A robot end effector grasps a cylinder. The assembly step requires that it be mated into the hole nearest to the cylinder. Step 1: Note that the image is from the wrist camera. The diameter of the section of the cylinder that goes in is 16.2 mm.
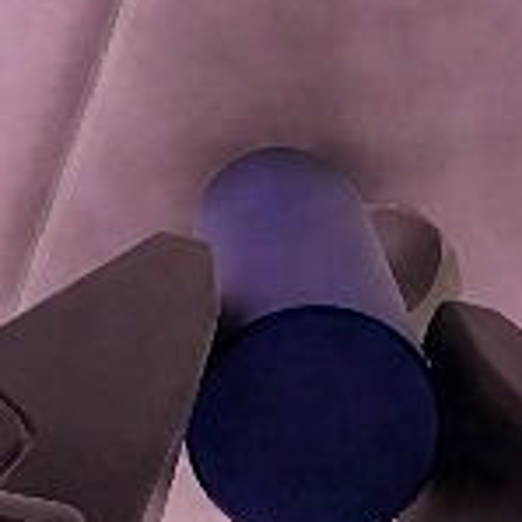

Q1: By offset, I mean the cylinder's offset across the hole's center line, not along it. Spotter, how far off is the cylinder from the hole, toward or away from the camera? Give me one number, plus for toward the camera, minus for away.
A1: +8.4 mm

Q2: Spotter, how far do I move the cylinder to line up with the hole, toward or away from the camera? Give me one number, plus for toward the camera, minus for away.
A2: -8.4 mm

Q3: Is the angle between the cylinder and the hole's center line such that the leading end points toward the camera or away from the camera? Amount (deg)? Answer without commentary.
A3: 0 degrees

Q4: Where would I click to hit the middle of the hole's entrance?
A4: [374, 289]

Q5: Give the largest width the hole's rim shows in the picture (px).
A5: 174 px

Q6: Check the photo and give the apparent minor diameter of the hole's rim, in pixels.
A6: 165 px

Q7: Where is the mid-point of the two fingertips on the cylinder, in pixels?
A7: [283, 336]

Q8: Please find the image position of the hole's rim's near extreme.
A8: [354, 206]

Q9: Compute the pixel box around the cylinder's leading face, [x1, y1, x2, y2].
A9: [193, 146, 366, 314]

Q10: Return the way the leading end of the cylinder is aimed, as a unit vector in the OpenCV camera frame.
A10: [-0.07, -0.35, 0.94]

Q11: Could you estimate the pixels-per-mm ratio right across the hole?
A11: 10.4

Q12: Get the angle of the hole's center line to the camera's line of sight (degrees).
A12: 17 degrees

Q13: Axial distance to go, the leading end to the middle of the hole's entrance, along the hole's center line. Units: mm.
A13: 2.3 mm

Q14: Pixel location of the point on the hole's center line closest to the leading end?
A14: [376, 296]

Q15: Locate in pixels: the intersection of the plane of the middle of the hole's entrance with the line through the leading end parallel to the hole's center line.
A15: [280, 226]
